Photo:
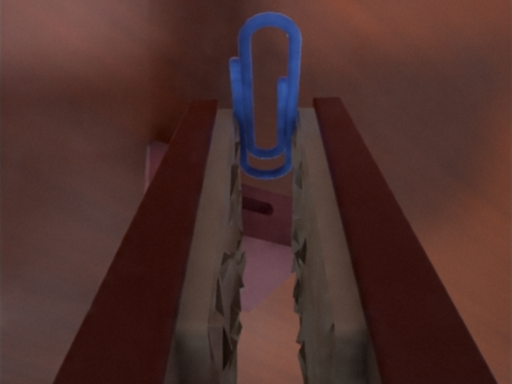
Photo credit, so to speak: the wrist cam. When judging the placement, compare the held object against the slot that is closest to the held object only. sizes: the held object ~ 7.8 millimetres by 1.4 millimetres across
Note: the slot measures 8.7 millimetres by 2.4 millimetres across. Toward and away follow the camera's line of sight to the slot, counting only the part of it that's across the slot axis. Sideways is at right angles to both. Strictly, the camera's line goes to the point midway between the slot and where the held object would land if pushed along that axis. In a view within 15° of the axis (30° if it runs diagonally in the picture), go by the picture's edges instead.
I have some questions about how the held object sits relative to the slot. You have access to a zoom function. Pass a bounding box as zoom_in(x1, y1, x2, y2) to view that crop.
zoom_in(180, 0, 470, 290)
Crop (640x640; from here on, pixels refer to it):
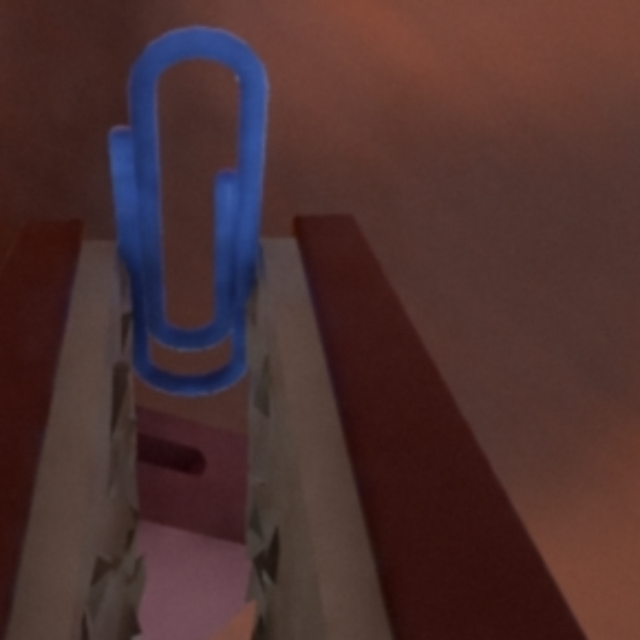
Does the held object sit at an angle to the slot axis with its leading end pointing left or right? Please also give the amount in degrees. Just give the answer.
21 degrees right
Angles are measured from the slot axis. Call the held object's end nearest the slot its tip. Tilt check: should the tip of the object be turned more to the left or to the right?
left
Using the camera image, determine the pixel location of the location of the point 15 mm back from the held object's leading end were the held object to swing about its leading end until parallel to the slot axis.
(308,242)
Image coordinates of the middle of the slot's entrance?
(150,449)
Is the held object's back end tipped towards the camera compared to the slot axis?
yes
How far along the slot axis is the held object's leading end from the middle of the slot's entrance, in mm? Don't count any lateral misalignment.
7.0 mm
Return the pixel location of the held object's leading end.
(190,391)
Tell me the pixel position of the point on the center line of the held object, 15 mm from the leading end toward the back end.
(188,232)
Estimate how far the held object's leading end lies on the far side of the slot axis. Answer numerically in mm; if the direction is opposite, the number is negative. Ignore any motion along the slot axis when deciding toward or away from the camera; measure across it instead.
0.0
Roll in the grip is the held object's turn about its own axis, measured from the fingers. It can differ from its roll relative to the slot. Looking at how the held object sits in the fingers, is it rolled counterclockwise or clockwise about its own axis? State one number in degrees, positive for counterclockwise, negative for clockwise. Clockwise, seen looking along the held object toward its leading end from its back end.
-1
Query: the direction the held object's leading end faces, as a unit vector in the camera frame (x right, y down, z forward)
[0.03, 0.56, 0.83]
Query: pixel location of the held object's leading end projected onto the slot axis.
(193,394)
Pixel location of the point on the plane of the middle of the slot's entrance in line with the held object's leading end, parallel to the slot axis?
(147,447)
